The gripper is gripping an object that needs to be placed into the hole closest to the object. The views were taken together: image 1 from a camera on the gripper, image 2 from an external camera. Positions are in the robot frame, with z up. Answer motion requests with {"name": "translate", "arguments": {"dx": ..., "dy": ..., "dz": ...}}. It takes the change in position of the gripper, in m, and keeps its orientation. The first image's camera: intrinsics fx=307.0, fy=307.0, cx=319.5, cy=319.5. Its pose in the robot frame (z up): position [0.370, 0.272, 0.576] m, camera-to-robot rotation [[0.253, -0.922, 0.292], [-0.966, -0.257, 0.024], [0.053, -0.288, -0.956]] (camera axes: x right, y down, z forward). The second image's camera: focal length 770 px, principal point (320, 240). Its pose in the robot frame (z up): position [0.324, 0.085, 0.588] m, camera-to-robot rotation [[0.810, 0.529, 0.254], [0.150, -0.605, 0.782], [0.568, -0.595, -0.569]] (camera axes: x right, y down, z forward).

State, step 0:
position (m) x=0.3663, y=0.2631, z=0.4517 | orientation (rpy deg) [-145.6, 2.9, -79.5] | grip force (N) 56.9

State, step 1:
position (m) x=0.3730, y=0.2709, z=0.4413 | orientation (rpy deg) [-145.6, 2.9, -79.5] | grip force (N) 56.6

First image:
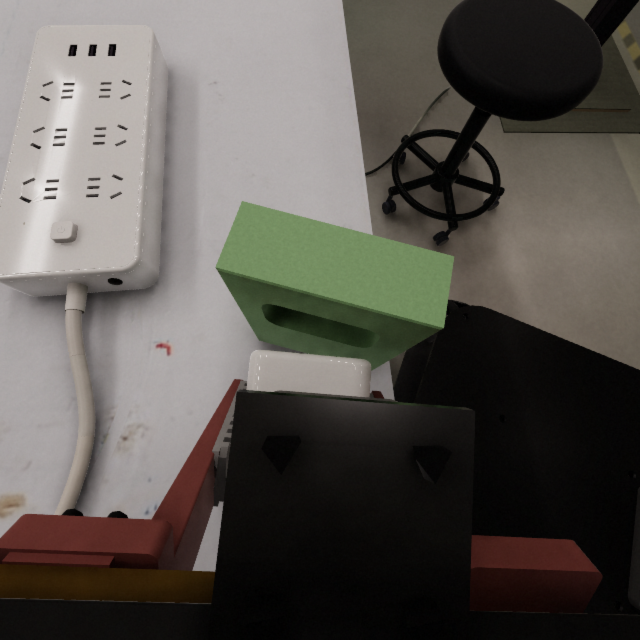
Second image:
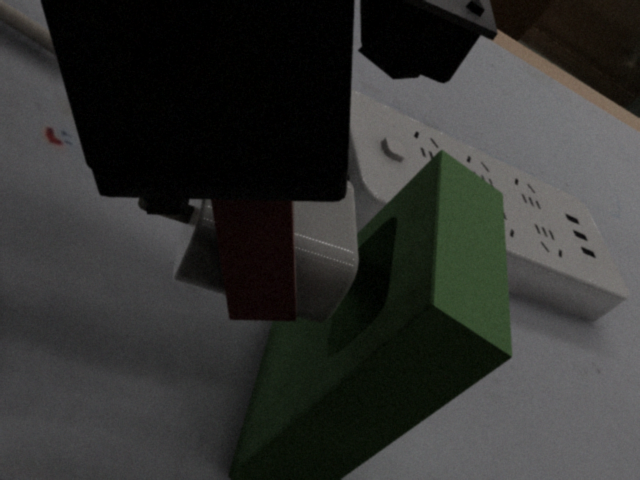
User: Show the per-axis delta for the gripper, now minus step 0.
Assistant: x=0.0067, y=0.0078, z=-0.0104
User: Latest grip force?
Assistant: 56.6 N
